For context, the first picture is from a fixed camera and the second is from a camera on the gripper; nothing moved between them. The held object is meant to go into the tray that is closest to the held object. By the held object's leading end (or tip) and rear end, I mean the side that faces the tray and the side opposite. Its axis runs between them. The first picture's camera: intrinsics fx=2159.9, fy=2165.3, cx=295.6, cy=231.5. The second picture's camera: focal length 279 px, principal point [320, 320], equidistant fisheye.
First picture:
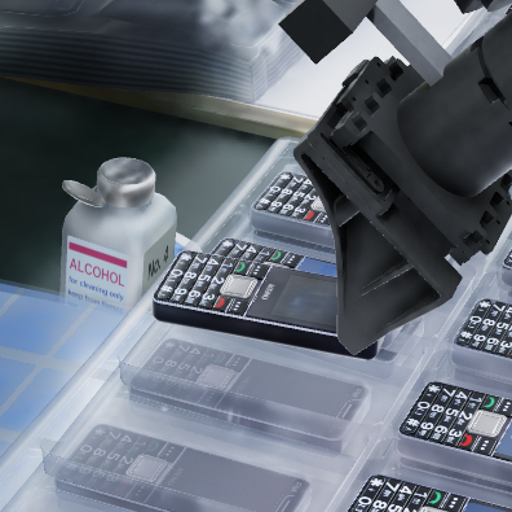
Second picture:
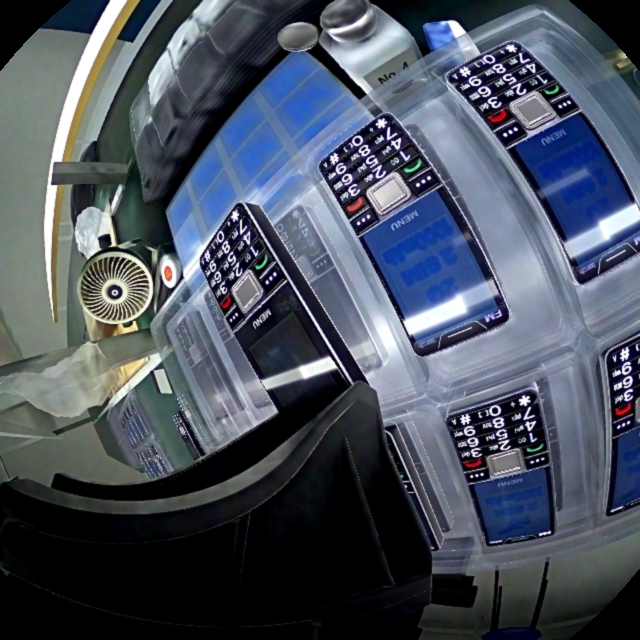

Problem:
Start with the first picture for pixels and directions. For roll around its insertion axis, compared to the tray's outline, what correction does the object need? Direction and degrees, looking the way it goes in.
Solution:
Clockwise 6.0°
